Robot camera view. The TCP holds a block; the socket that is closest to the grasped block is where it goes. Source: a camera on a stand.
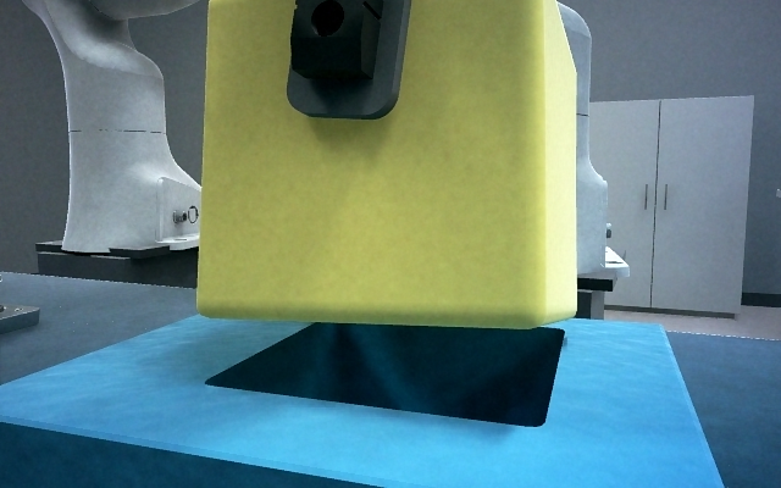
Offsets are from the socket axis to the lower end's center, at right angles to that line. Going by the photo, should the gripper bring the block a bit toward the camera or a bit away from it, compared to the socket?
A bit away from the camera, 6 mm.

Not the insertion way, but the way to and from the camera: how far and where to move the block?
6 mm farther from the camera

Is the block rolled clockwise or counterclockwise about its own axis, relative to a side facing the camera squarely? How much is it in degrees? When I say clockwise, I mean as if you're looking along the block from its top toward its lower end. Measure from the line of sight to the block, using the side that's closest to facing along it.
Clockwise, 19 degrees

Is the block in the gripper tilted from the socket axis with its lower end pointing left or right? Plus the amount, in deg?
Left, 1 degree

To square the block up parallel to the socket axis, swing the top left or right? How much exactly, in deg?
Left, 1 degree
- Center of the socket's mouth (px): (409, 352)

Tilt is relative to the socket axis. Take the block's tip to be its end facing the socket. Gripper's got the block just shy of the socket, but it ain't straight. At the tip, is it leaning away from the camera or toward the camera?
Toward

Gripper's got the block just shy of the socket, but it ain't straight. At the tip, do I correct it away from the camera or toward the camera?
Away
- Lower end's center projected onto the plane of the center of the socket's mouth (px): (410, 359)
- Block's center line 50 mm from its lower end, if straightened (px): (410, 104)
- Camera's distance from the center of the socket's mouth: 15.6 cm
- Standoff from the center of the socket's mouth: 10 mm

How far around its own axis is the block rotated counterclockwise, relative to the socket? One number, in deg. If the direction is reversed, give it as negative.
-3

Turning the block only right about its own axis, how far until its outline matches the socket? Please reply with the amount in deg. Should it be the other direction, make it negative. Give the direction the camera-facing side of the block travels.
3
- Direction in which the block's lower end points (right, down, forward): [-0.02, 1.00, -0.09]
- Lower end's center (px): (410, 319)
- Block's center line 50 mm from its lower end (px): (413, 113)
